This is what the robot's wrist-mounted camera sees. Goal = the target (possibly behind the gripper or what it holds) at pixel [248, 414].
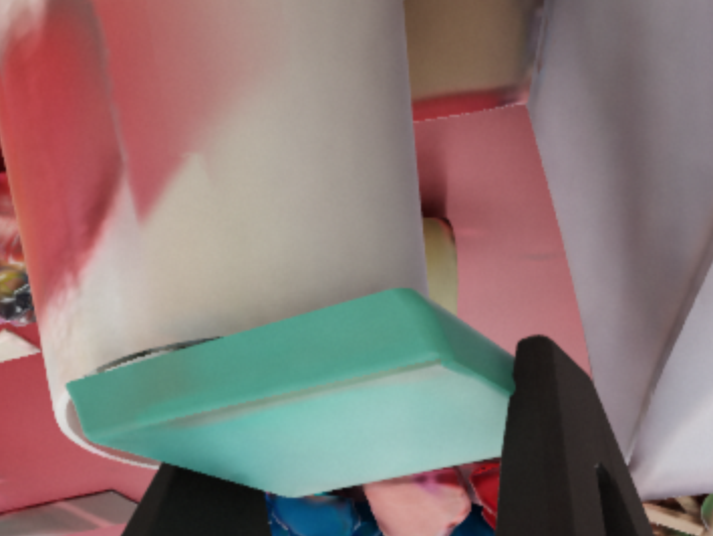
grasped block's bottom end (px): [319, 380]
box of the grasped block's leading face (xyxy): [59, 266, 560, 454]
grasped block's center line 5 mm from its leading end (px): [321, 418]
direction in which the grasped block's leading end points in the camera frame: [-0.06, -0.93, 0.37]
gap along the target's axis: 3.7 mm
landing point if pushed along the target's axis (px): [317, 352]
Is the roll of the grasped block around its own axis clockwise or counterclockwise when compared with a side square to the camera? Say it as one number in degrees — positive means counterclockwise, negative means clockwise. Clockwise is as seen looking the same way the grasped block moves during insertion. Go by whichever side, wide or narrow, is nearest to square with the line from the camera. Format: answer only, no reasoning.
34
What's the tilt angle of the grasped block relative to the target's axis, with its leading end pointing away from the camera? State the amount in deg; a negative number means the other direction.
-1
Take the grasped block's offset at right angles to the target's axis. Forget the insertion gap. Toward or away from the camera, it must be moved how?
Away from the camera
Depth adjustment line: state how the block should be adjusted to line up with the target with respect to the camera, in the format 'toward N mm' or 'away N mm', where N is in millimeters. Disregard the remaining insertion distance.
away 20.1 mm
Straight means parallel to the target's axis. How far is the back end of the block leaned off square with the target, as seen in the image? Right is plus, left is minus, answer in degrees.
-2°
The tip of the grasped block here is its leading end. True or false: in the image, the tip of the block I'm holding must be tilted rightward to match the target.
False
